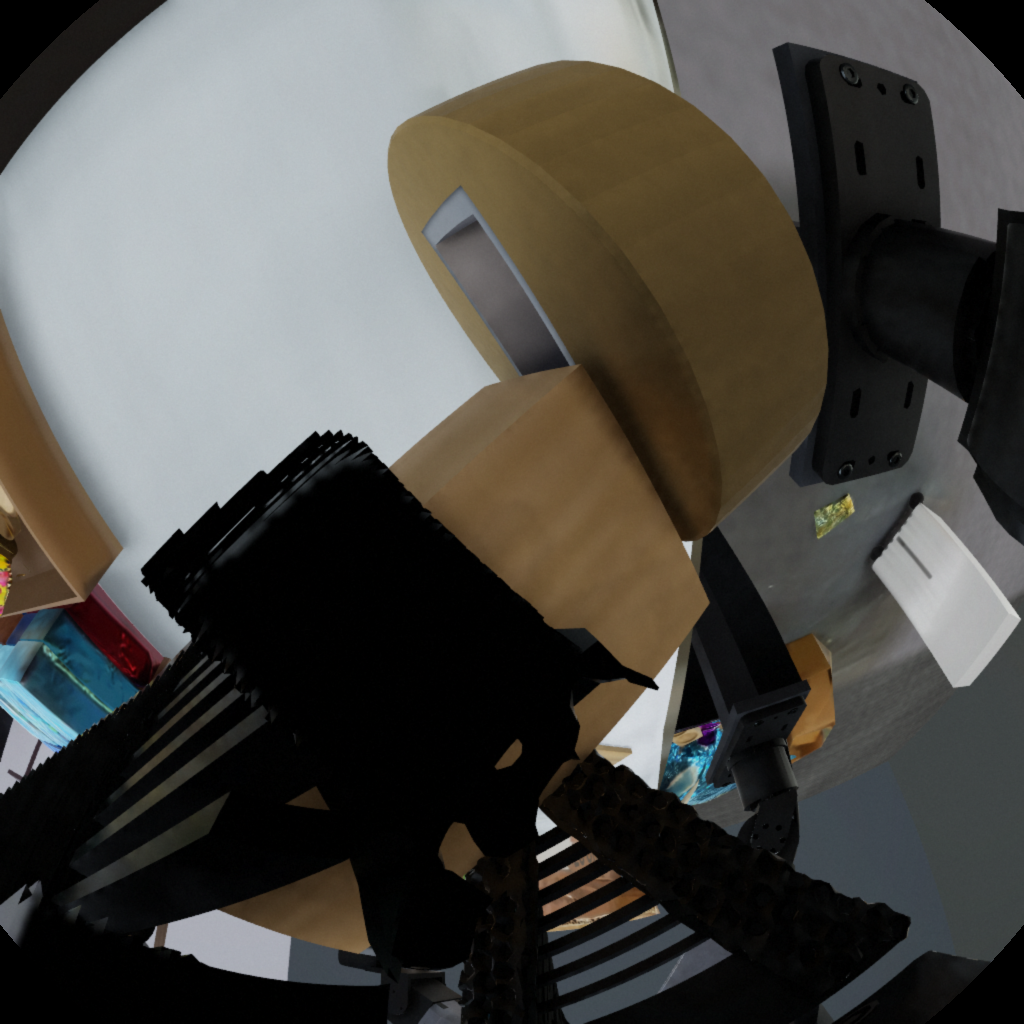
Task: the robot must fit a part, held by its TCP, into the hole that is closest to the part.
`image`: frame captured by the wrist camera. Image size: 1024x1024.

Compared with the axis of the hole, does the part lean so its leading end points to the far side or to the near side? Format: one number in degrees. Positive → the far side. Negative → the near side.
15
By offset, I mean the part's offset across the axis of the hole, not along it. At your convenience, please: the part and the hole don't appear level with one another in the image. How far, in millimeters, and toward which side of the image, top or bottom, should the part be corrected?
Toward the top, 29.8 mm
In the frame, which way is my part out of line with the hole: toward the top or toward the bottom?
bottom
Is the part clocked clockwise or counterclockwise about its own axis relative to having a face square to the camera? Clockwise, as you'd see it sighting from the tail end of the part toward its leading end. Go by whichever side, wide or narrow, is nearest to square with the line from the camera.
Clockwise
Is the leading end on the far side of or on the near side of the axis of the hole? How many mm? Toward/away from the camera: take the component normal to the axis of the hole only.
3.8 mm to the near side
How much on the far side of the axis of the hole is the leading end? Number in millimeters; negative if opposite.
-3.8
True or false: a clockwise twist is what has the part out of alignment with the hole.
False
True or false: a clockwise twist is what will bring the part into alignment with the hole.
True
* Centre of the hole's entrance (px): (527, 347)
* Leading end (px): (602, 491)
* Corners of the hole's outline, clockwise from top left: (433, 245), (472, 211), (630, 476), (558, 432)
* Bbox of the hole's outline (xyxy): [433, 211, 630, 476]
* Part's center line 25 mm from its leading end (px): (508, 592)
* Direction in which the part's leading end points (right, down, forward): [0.68, -0.68, 0.27]
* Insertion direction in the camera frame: [0.79, -0.62, 0.02]
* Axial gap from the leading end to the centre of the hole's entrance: 6.3 mm
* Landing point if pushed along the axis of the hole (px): (628, 471)
